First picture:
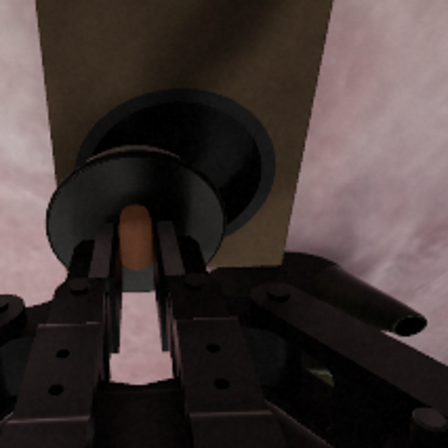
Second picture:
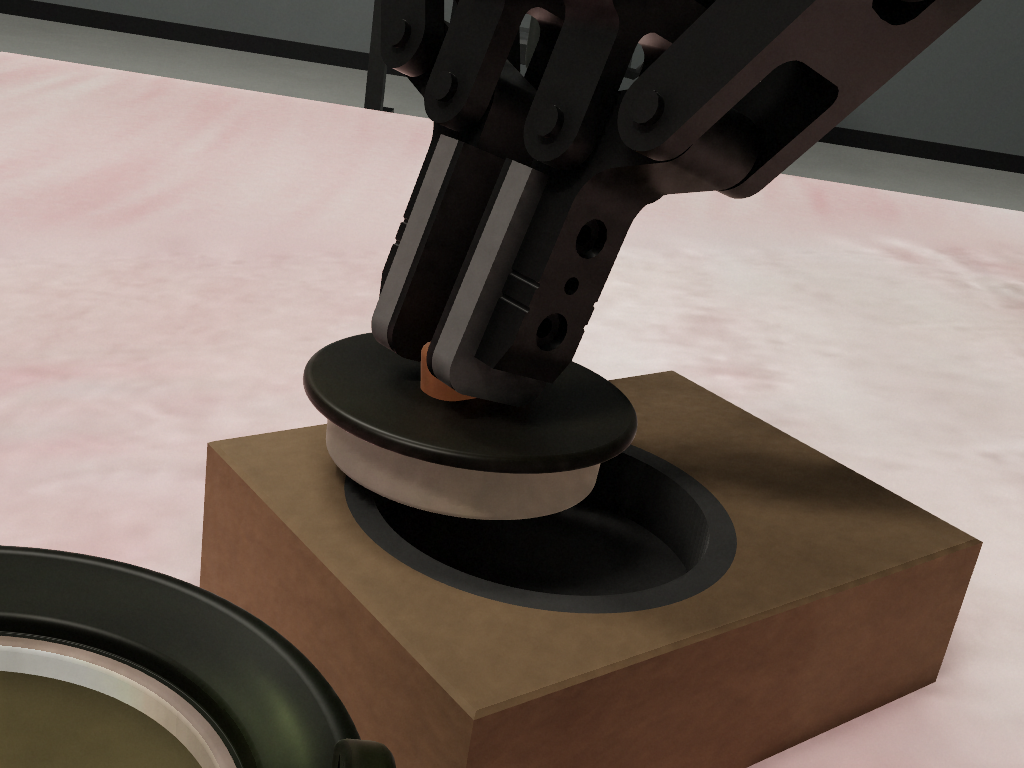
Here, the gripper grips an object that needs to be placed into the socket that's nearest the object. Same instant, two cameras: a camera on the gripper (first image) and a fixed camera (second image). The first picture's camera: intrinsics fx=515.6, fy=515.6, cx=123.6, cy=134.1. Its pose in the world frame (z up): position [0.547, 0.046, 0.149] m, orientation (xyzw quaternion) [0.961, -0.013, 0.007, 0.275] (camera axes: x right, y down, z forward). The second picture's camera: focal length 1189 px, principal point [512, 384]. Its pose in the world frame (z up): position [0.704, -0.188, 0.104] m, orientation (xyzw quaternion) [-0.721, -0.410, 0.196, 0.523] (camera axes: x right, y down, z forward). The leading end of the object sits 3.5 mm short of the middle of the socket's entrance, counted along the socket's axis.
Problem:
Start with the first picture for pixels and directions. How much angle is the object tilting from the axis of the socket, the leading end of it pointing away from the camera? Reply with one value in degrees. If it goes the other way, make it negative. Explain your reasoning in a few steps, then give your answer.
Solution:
If it were straight, the object would be seen about 40° from end-on
It's seen about 38° from end-on
Its back end leans 40 - 38 = 2° closer to the camera, so its leading end points farther from the camera
Final answer: +2

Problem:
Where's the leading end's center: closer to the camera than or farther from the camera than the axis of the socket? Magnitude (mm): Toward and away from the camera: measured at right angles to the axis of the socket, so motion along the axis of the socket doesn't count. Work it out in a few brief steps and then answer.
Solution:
The first picture: leading end at [134, 204], socket at [174, 178]
The second picture: leading end at [461, 456], socket at [541, 501]
Let g be the gap along the axis, d the offset away from the first picture's camera, and s the offset to the right in the first picture
s ≈ -14.8 mm
In the first picture it looks 6.7 mm out along the axis: 0.61 g + 0.79 d + 0.05 s = 6.7
In the second picture it looks 5.4 mm out along the axis: 0.89 g - 0.34 d - 0.31 s = 5.4
Solving: g = 3.5 mm, d = 6.7 mm
Final answer: Farther, 6.7 mm

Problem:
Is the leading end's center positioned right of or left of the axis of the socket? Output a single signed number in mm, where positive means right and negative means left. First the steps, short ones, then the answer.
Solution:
Leading end at [134, 204], socket at [174, 178]
Gap along the axis ≈ 3.5 mm
Pushed straight in, it lands at [134, 197]
Its miss has a component of 42.4 px left
Scale that way ≈ 2.86 px/mm
Offset = 42.4 / 2.86 = 14.8 mm
Final answer: -14.8

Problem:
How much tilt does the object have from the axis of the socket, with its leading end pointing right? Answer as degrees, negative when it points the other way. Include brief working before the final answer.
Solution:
Leading end at [134, 204]
20 mm back along its center line: [136, 243]
If it were straight, that would be at [137, 244]
The difference has a component of 0.5 px left
At about 3.17 px/mm, that's 0.5 / 3.17 = 0.2 mm
Its back end leans asin(0.2 / 20) = 1° that way, so its leading end points right
Final answer: +1
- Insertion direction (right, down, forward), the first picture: [-0.02, -0.53, 0.85]
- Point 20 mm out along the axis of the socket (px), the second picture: [559, 398]
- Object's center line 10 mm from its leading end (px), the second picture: [470, 405]
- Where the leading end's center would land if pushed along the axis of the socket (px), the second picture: [459, 473]

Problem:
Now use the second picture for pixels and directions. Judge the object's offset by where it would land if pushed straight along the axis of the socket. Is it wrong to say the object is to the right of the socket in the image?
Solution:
Yes

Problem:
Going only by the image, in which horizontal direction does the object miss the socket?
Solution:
Leftward

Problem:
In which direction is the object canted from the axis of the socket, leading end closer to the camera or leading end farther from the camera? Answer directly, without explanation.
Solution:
Closer
